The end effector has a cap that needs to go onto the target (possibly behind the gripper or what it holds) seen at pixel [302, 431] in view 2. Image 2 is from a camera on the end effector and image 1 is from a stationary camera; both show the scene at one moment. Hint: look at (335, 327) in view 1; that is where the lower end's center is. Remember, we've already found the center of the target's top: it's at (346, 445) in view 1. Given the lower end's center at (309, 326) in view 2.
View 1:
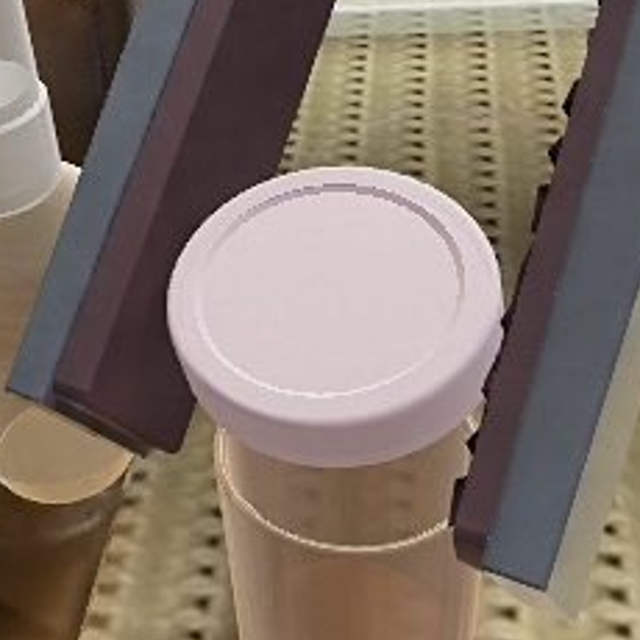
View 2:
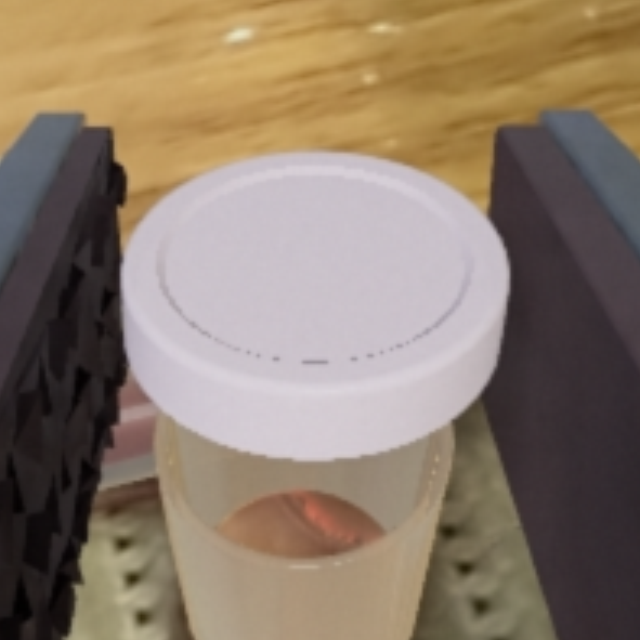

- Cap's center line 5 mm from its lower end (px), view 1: (326, 288)
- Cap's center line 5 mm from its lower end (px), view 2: (311, 264)
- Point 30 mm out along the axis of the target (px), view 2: (309, 145)
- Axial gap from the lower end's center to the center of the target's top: 13 mm
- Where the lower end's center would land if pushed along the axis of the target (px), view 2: (306, 430)
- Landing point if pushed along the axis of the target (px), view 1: (341, 445)

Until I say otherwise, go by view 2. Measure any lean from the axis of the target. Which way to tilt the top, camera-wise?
Toward the camera.

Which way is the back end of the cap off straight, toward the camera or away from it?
Away from the camera, by 14°.

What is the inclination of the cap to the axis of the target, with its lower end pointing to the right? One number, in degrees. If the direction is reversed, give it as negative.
0

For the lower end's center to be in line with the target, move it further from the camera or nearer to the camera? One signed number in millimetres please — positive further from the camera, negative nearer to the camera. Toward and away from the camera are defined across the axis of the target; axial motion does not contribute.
0
